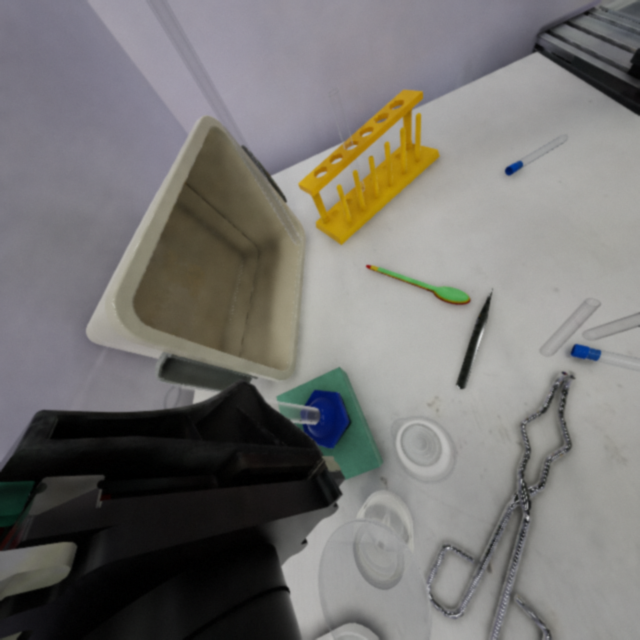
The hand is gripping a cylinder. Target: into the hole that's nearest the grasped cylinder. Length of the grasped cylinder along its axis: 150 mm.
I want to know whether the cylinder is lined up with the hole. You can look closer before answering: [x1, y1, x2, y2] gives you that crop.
[110, 300, 400, 590]
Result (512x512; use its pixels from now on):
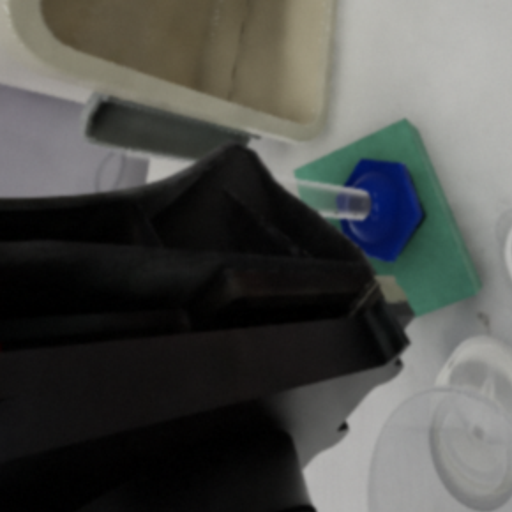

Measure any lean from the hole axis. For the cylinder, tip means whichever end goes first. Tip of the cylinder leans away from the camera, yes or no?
No

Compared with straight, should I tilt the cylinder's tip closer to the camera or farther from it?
Farther from the camera.

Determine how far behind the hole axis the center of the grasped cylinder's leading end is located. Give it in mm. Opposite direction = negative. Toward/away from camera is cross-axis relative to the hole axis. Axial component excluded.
-6
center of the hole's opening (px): x=378, y=207
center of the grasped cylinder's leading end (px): x=378, y=206
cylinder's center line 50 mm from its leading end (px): x=321, y=199
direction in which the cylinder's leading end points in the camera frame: [0.58, 0.38, 0.72]
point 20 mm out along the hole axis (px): x=367, y=206
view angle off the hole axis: 19°
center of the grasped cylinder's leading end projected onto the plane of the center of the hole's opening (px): x=388, y=208
